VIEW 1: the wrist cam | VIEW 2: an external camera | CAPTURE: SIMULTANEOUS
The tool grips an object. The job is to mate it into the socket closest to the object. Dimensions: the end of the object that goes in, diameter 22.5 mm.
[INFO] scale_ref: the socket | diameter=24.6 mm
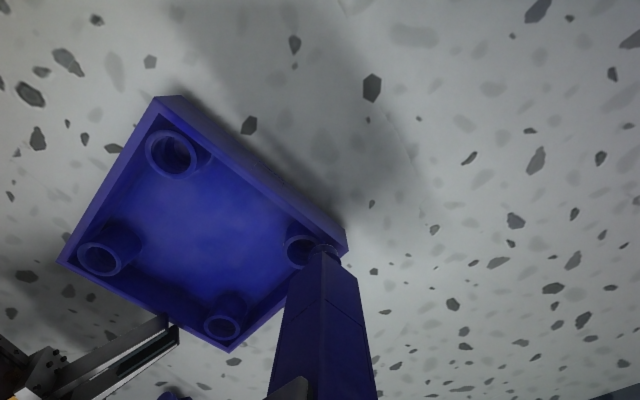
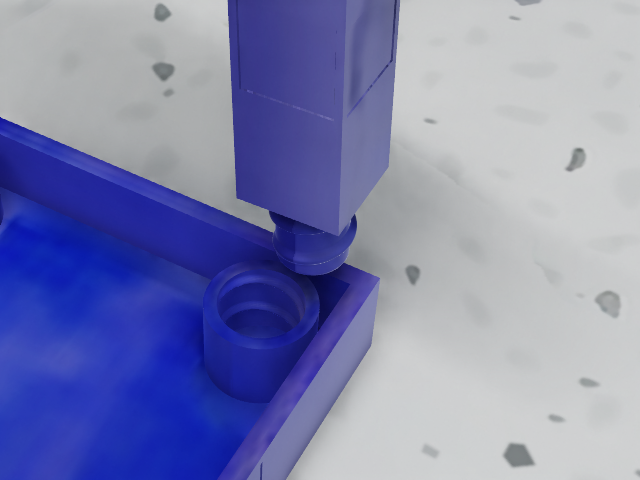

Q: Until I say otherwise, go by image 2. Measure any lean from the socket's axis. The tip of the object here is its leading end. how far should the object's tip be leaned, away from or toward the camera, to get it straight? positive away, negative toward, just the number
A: +2°
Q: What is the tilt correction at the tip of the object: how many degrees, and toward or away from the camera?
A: 2° away from the camera
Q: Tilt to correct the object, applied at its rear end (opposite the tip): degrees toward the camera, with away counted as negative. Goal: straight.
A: 2°
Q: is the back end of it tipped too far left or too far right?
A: left
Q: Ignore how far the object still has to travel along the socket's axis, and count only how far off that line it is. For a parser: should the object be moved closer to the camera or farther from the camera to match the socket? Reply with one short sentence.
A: It should be moved closer to the camera.
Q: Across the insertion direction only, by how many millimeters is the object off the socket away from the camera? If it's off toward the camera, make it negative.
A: +10 mm
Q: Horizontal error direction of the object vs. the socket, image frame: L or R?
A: R
